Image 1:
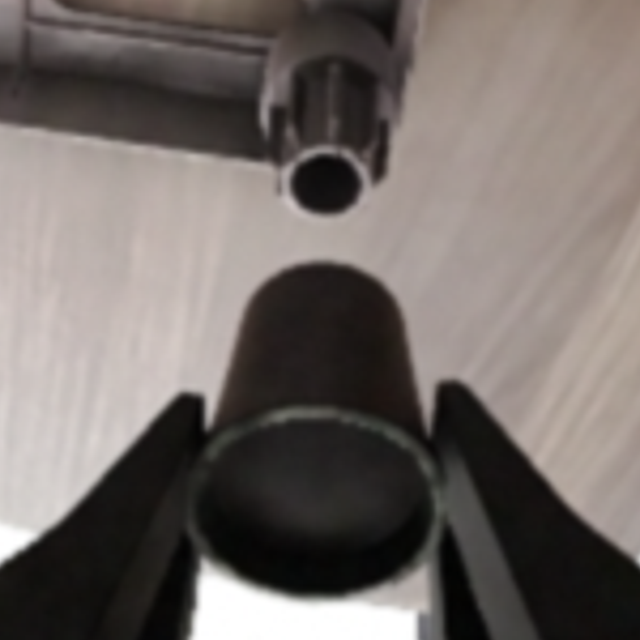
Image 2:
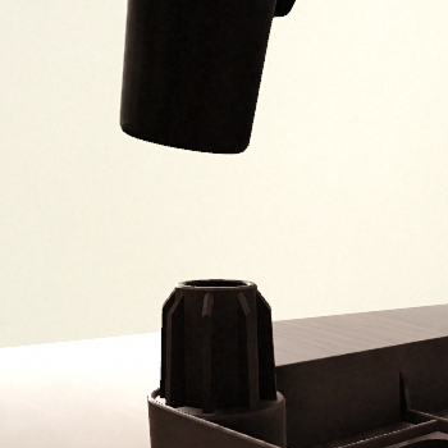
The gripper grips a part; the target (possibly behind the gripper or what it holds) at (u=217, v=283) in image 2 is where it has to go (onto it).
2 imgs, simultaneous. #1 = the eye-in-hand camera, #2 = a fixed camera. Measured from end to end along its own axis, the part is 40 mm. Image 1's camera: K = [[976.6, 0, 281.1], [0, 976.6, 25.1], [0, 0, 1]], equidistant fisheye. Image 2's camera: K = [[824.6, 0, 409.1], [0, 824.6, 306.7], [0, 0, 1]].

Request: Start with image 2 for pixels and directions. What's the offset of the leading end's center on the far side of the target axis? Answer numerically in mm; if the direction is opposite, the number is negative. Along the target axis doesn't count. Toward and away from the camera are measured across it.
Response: 6
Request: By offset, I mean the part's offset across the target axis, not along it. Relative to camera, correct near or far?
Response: Near
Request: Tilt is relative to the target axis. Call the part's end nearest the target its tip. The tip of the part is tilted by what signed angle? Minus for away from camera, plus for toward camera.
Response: -10°
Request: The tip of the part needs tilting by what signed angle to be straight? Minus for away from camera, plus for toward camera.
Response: +10°
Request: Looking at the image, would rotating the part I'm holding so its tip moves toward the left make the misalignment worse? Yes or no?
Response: Yes
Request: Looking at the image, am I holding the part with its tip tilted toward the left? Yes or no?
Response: Yes
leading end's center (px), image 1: [322, 329]
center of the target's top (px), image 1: [325, 184]
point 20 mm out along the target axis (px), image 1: [322, 263]
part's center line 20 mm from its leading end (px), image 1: [319, 409]
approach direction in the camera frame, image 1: [0.06, -0.41, 0.91]
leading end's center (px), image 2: [184, 141]
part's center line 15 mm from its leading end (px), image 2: [195, 56]
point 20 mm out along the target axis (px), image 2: [216, 169]
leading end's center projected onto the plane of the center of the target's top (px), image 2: [186, 279]
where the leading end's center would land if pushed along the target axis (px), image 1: [326, 225]
